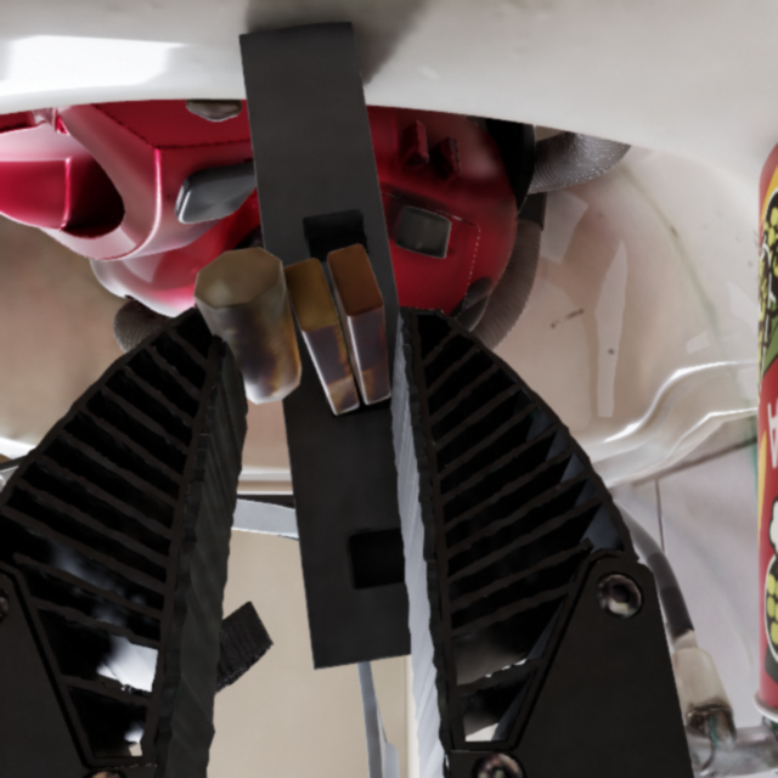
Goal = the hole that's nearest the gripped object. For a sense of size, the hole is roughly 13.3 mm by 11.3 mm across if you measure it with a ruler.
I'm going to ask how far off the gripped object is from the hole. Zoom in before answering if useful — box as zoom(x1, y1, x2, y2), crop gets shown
zoom(300, 290, 450, 440)
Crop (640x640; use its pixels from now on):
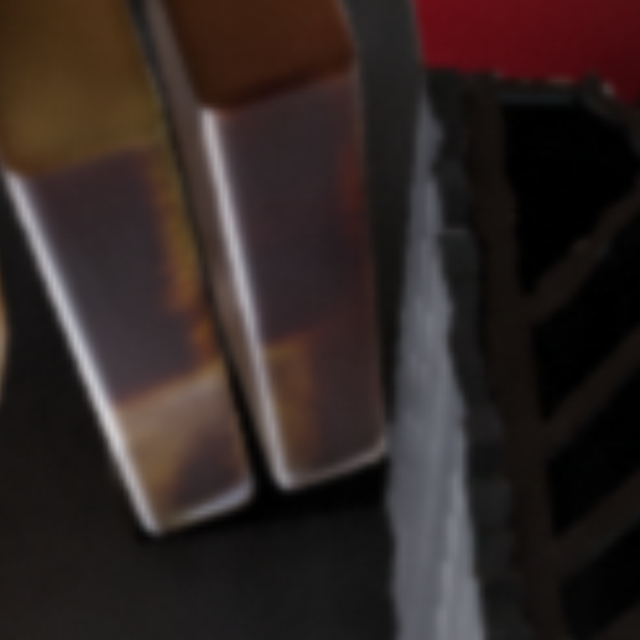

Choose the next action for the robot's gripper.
Twist the gripped object 10° clockwise, as seen from its rear end. Then push it straight in.

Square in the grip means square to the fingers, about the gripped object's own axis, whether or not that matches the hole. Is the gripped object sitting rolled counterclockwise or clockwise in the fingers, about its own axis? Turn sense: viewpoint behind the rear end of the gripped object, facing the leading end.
counterclockwise

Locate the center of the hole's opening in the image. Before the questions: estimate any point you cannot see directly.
(243, 410)

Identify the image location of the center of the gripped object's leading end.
(236, 404)

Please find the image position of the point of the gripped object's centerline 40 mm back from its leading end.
(173, 117)

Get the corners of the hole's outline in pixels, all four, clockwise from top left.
(91, 320), (363, 278), (399, 501), (121, 545)

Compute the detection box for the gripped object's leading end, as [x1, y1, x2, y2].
[83, 269, 391, 542]

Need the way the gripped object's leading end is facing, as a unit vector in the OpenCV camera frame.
[0.01, 0.25, 0.97]

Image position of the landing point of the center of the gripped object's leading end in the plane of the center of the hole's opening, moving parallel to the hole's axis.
(239, 413)
